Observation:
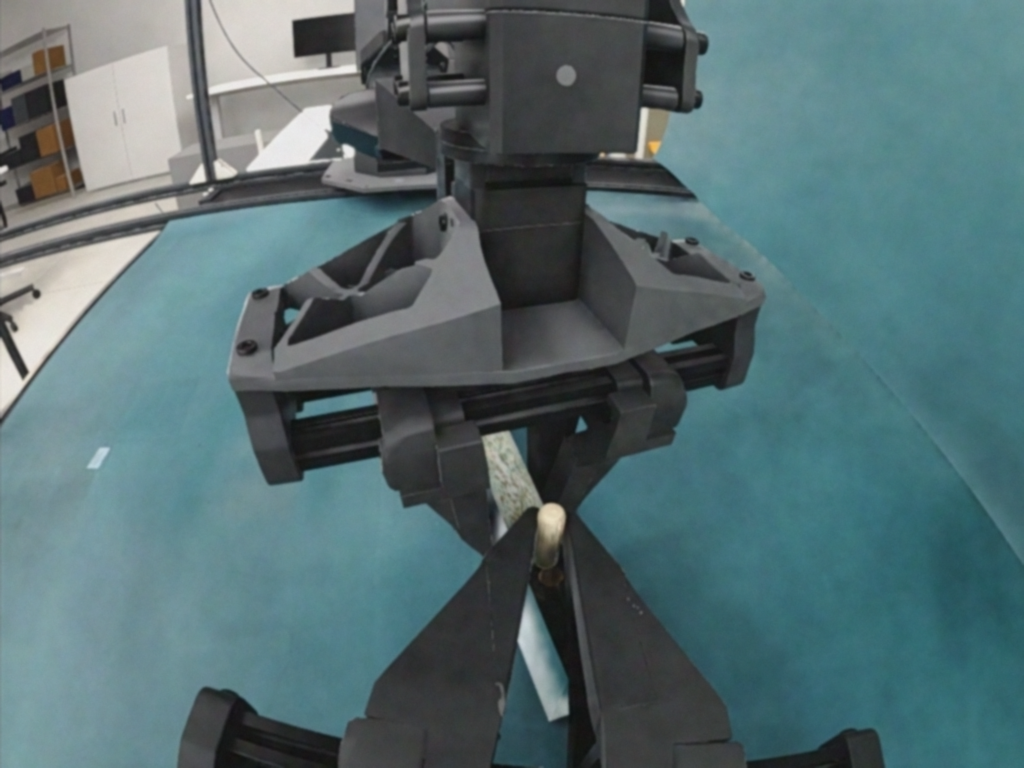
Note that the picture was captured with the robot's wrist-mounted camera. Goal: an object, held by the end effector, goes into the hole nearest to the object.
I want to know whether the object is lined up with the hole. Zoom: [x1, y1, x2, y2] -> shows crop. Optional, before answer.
[500, 500, 610, 610]
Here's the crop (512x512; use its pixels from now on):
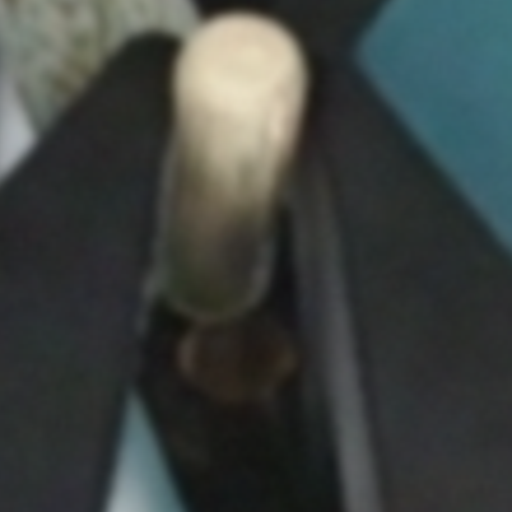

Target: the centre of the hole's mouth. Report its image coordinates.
[238, 350]

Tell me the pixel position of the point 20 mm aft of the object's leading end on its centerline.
[237, 99]

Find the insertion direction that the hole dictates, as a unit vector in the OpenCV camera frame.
[-0.04, 0.78, 0.63]

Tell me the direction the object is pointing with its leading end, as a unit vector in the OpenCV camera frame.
[-0.05, 0.83, 0.55]

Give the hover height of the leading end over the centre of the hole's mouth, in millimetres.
1 mm

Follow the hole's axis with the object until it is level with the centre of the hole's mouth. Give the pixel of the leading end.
[205, 297]

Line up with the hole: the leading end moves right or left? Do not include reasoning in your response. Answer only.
Right

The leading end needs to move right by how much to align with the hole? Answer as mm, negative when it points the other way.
+3

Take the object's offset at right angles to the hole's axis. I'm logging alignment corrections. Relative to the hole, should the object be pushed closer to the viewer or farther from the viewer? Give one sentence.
It should be pushed closer to the viewer.

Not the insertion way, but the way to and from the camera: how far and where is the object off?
4 mm too far from the camera

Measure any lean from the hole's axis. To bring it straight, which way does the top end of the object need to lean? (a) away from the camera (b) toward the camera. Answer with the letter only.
b
